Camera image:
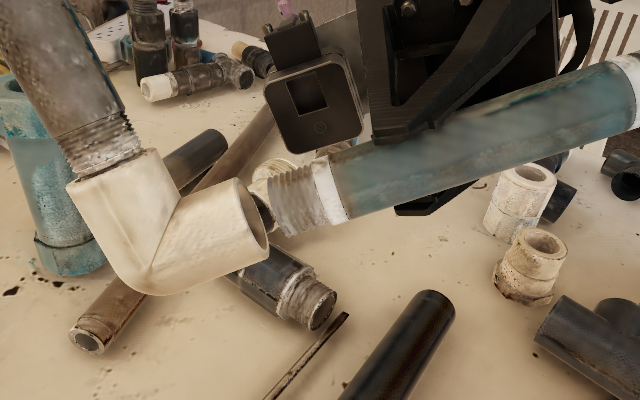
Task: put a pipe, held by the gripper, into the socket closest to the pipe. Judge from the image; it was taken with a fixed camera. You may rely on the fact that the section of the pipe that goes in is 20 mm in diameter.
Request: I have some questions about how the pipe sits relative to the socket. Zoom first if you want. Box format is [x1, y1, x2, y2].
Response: [160, 40, 490, 370]
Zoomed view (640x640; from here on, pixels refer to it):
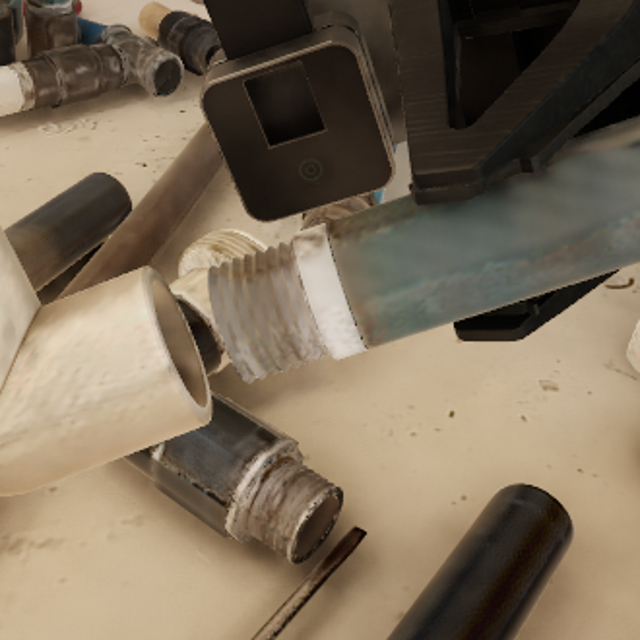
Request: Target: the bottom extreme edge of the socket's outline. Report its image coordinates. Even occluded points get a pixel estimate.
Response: [204, 405]
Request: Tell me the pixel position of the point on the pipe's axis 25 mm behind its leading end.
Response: [378, 275]
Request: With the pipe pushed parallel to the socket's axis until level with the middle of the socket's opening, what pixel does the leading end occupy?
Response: [180, 344]
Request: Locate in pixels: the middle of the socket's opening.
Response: [180, 343]
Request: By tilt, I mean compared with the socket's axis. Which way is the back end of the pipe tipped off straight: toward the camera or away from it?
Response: The back end is tipped toward the camera.
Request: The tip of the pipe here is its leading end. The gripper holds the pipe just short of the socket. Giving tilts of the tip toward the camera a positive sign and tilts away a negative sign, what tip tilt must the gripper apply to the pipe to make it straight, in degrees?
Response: +5°
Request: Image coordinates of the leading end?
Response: [230, 324]
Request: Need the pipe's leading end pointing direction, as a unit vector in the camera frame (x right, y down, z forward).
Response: [-0.94, 0.31, 0.12]
